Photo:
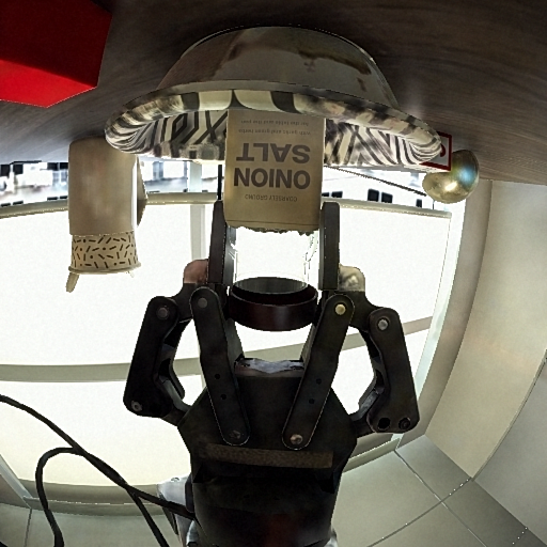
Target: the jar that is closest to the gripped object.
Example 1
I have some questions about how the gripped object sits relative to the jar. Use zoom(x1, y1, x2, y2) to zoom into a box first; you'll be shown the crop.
zoom(170, 230, 310, 370)
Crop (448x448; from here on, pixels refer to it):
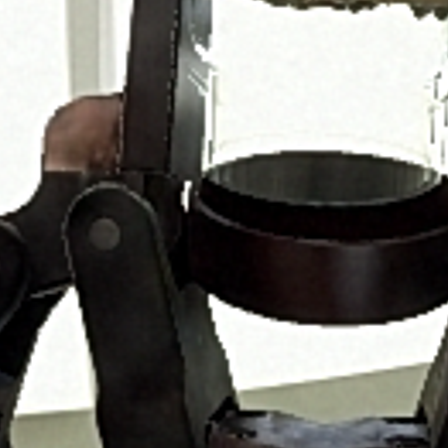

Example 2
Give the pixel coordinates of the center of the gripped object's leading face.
(332, 190)

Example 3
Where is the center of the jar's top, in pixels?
(320, 164)

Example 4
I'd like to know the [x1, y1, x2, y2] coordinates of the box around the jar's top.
[198, 131, 442, 206]

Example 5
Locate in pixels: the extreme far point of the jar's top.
(322, 131)

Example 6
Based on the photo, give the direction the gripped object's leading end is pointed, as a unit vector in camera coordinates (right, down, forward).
[0.05, -0.96, -0.27]

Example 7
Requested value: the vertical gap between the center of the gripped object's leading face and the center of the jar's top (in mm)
2.4

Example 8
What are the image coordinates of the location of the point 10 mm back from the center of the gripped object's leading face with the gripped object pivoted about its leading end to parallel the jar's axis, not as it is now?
(328, 250)

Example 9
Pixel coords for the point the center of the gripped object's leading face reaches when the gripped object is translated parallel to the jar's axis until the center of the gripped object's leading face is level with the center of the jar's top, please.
(332, 175)

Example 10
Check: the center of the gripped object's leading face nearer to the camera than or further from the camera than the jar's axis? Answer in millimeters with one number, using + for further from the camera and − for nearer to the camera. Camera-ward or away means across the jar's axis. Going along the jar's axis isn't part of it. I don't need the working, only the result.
-5.4

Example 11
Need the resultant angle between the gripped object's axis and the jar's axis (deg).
0.1
